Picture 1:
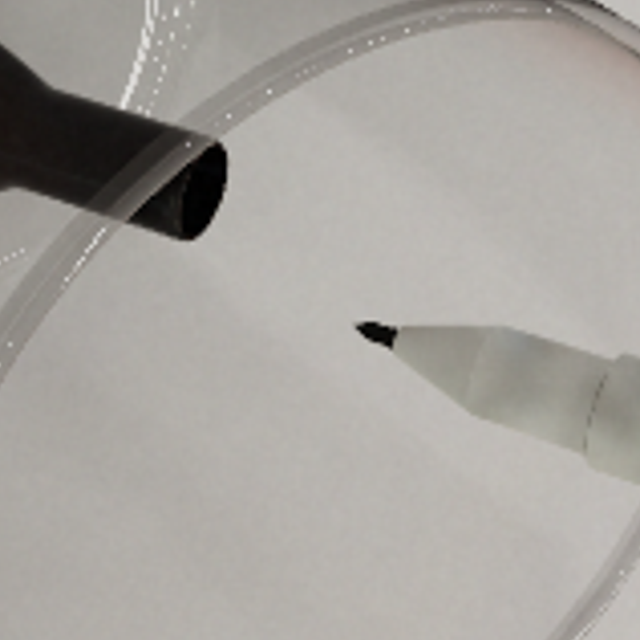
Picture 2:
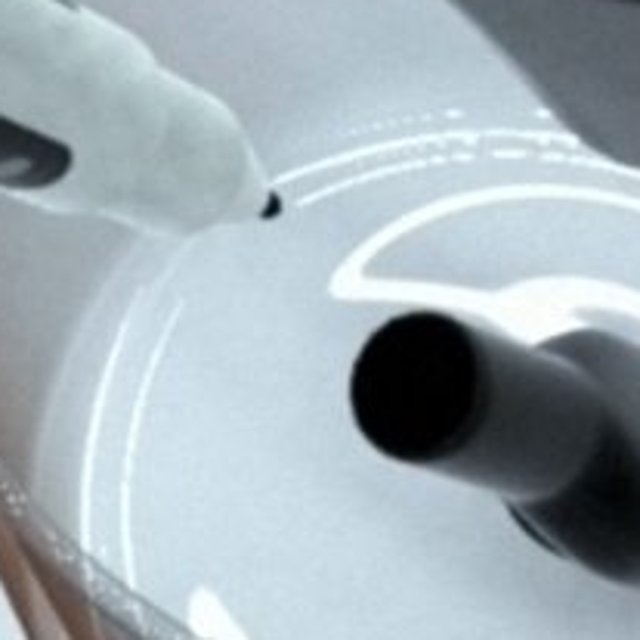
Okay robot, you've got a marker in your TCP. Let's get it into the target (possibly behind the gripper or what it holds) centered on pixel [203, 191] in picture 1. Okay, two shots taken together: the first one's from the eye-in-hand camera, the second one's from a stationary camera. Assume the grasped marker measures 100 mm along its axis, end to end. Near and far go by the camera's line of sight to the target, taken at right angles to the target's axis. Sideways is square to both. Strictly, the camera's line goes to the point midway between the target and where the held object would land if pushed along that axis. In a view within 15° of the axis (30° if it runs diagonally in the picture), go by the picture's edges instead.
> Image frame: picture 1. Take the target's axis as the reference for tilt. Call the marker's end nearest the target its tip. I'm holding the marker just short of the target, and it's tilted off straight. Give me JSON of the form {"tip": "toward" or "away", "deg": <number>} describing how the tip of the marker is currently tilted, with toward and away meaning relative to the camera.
{"tip": "away", "deg": 3.8}

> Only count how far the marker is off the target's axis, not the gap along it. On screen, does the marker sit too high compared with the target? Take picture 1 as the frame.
No

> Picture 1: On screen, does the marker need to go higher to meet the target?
Yes

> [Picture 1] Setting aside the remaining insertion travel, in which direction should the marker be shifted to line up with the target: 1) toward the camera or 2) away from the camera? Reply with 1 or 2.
1

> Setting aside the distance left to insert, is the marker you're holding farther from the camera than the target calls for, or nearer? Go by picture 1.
Farther
